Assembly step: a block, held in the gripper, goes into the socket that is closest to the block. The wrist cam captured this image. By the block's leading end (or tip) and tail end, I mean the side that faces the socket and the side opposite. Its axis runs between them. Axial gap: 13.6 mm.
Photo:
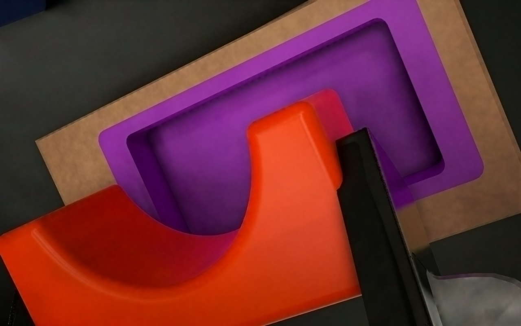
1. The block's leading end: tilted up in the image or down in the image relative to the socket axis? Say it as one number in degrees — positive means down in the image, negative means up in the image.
-1
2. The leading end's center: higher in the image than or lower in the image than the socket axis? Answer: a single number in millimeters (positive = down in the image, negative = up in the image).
+10
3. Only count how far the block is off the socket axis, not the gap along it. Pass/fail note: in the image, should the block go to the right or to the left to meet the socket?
To the right
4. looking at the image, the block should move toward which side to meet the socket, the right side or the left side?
the right side
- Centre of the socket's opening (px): [273, 152]
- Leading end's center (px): [228, 210]
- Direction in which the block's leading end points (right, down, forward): [0.26, -0.20, 0.95]
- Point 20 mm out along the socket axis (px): [248, 170]
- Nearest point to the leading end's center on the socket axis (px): [257, 164]
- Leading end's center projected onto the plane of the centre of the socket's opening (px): [247, 195]
